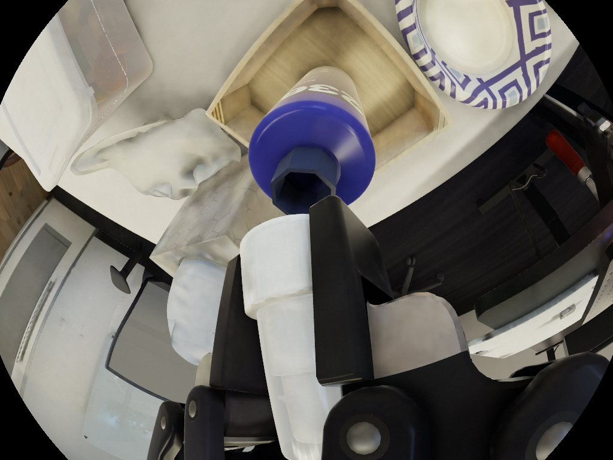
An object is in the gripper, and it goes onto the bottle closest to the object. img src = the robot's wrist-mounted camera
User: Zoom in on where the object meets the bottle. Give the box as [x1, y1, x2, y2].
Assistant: [80, 120, 420, 460]
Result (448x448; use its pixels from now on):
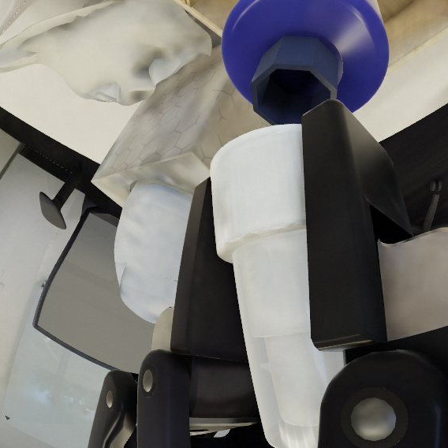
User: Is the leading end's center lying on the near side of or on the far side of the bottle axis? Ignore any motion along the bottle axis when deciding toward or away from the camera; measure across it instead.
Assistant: far side
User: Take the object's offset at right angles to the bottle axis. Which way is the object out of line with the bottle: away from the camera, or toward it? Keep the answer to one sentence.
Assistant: It is out of line away from the camera.
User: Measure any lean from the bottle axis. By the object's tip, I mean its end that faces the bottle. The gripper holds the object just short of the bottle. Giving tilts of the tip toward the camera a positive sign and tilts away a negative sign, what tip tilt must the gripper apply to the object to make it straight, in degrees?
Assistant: -7°
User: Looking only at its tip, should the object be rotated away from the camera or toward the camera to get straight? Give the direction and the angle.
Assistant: Away from the camera, 7°
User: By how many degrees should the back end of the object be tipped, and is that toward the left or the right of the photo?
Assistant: 19°, toward the left.
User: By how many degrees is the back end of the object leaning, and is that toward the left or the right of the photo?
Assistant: 19°, toward the right.
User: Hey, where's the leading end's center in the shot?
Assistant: [279, 166]
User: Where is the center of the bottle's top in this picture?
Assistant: [293, 101]
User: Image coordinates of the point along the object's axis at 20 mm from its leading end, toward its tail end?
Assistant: [297, 263]
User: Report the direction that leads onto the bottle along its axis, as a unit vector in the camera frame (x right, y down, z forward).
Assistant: [0.13, -0.72, 0.68]
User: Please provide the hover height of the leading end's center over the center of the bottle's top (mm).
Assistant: 19.1 mm
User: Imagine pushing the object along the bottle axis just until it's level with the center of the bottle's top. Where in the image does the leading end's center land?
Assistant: [292, 106]
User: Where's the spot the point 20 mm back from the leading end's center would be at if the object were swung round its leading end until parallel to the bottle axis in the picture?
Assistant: [259, 258]
